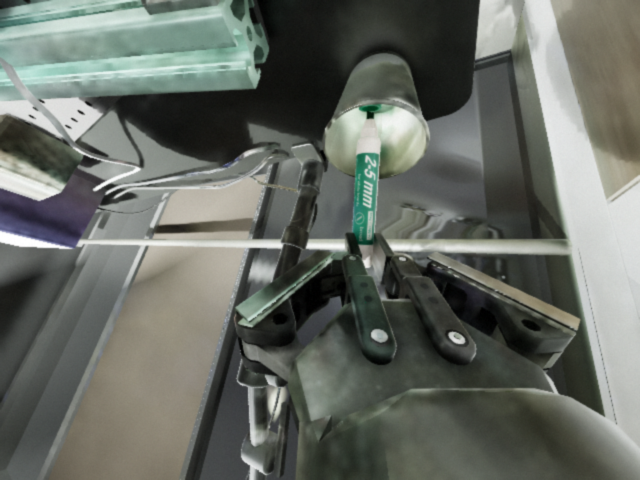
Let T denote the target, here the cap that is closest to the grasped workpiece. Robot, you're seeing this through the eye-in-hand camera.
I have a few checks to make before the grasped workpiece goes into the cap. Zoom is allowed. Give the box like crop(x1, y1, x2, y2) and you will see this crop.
crop(330, 70, 430, 170)
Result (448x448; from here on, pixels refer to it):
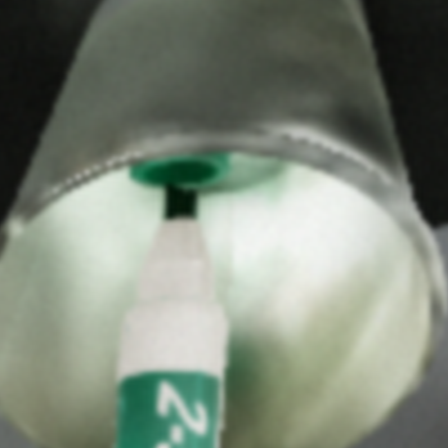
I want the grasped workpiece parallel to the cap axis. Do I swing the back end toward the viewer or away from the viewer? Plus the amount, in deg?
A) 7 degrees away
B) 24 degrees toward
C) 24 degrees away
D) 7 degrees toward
A
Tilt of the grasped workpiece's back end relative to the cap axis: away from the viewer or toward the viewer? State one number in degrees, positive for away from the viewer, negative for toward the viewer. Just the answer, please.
-7
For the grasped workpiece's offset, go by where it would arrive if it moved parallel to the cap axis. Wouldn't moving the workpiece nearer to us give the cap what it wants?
No
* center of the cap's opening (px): [180, 173]
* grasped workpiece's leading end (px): [178, 184]
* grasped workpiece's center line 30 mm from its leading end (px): [166, 379]
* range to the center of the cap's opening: 19.1 cm
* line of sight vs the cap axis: 73 degrees
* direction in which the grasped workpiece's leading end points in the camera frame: [0.04, -0.99, -0.12]
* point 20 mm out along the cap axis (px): [171, 306]
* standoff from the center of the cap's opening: 2.7 mm
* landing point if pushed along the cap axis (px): [179, 165]
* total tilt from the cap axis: 7 degrees
